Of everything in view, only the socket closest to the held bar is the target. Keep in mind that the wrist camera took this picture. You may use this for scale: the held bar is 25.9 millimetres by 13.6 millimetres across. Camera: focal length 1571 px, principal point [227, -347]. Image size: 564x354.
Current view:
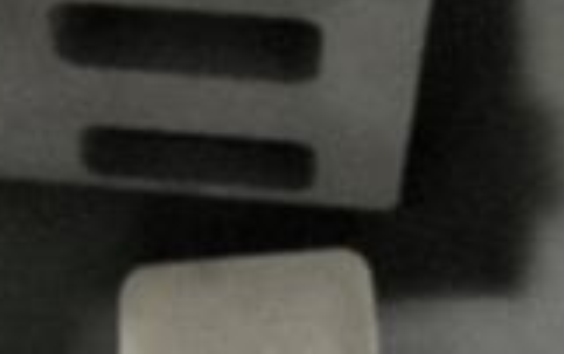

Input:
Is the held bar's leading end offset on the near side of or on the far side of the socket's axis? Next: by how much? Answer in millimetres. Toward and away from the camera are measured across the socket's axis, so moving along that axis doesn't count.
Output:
near side, 3.3 mm

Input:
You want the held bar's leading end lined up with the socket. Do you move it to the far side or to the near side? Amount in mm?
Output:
far side, 3.3 mm

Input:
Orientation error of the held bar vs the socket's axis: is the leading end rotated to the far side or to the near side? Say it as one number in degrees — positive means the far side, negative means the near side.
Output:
9

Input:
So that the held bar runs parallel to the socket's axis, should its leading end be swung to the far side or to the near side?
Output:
near side

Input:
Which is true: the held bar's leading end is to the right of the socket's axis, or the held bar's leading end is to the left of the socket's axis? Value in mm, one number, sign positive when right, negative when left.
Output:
6.6

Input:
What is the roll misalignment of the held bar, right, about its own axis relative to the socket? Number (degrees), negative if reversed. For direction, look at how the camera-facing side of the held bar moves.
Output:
-5

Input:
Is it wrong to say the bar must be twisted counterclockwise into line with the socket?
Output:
Yes

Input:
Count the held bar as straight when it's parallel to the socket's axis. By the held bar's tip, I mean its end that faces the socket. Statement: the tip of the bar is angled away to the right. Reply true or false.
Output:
false

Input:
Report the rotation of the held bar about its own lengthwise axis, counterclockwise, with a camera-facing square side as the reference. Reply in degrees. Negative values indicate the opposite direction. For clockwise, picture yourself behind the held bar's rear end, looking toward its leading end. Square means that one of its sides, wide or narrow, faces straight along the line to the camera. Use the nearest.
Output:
5

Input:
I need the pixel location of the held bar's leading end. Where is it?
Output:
[247, 276]

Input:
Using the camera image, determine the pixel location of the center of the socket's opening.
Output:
[197, 159]

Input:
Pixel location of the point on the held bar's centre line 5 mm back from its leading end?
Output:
[249, 323]

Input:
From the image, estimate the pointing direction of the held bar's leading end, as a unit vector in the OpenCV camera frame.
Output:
[-0.05, -0.67, 0.74]

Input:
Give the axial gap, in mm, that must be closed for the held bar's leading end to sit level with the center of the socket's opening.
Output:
13.1 mm

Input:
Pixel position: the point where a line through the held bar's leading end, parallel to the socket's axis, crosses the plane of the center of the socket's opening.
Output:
[257, 154]
